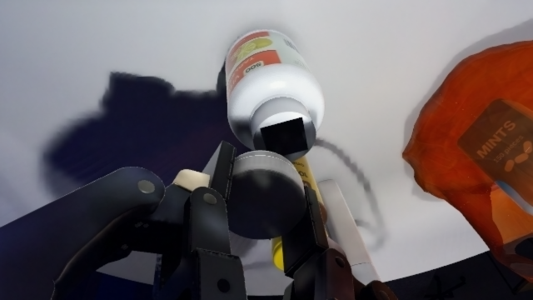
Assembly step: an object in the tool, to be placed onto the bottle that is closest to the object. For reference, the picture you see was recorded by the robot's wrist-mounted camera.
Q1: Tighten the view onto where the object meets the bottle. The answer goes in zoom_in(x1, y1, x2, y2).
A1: zoom_in(180, 60, 400, 280)
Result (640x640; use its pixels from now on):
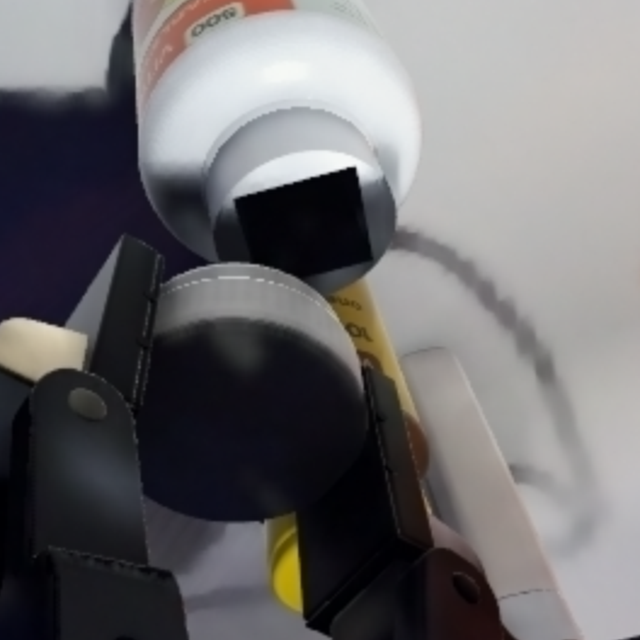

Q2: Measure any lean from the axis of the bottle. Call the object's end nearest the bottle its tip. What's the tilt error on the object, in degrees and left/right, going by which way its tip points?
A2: 6° right

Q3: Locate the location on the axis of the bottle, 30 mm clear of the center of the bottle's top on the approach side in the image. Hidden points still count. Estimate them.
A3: (343, 353)

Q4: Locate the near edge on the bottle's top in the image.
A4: (291, 152)

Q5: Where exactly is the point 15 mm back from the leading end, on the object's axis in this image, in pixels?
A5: (233, 420)

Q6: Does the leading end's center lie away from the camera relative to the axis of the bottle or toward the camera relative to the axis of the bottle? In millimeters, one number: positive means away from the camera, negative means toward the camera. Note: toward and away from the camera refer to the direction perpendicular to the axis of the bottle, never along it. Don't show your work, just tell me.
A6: 8.8

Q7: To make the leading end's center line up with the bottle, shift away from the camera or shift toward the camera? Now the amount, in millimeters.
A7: toward, 8.8 mm

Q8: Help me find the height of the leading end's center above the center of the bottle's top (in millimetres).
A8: 17.7 mm

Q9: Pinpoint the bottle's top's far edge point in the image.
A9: (318, 298)

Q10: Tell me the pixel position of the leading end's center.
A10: (236, 359)

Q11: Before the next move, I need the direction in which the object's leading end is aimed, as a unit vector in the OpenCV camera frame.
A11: [0.00, -0.50, 0.87]

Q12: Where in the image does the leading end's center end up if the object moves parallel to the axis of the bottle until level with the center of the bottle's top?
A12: (224, 289)

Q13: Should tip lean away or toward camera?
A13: toward

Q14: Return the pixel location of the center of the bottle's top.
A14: (305, 230)
